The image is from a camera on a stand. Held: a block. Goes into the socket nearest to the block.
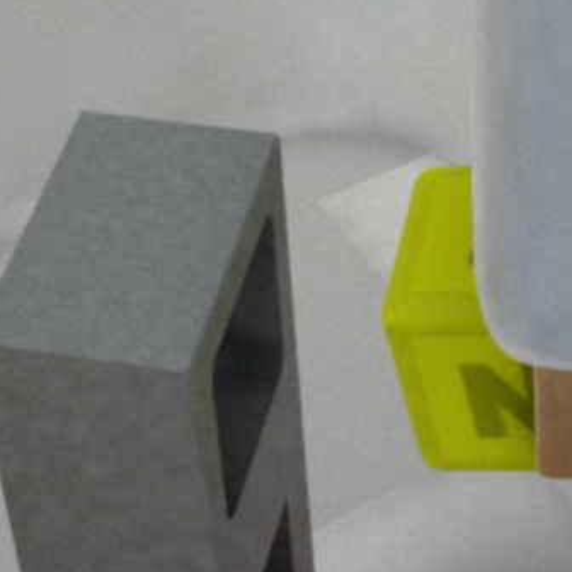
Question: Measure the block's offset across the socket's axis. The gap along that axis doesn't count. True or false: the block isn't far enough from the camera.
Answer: True

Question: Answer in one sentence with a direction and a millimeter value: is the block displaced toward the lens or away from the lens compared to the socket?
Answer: It is displaced 13.6 mm toward the lens.

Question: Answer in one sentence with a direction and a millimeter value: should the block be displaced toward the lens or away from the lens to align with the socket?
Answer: It should be displaced 13.6 mm away from the lens.

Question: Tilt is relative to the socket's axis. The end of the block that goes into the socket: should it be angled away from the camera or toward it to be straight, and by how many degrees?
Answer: Toward the camera, 7°

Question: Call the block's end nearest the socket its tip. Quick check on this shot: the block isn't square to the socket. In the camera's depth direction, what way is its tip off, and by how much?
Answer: Away from the camera, 7°

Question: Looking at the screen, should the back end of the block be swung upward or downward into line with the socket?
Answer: downward

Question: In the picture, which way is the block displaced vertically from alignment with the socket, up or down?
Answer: Up

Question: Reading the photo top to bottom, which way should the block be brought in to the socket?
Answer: Toward the bottom

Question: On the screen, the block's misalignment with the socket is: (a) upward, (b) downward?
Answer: (a) upward
